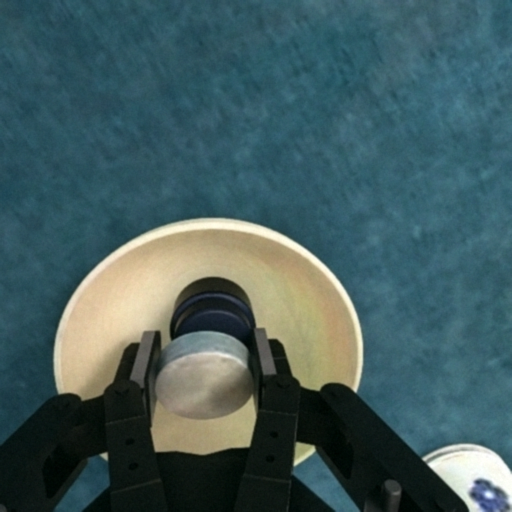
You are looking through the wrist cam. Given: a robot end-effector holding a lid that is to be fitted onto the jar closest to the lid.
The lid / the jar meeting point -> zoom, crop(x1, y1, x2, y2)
crop(100, 260, 290, 450)
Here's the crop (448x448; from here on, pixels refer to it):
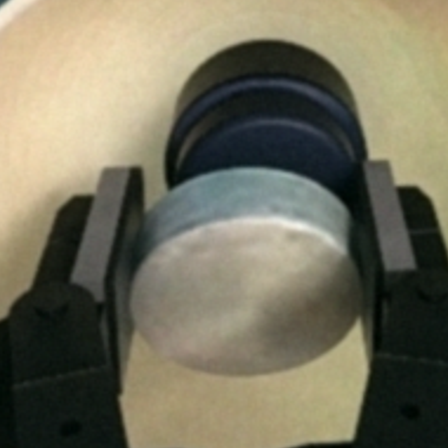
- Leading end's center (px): (248, 248)
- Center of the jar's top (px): (267, 200)
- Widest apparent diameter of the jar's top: 184 px
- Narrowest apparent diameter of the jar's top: 160 px
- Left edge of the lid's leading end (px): (134, 251)
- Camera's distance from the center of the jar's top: 19.6 cm
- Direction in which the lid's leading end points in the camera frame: [-0.09, -0.55, 0.83]
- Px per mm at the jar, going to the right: 5.4
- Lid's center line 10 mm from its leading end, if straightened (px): (247, 281)
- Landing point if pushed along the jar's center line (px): (248, 226)
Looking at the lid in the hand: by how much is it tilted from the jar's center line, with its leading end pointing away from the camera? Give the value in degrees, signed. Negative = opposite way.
-15
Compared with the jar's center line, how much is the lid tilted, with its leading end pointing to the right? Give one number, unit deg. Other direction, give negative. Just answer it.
-1
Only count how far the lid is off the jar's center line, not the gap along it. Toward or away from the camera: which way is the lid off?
Away from the camera
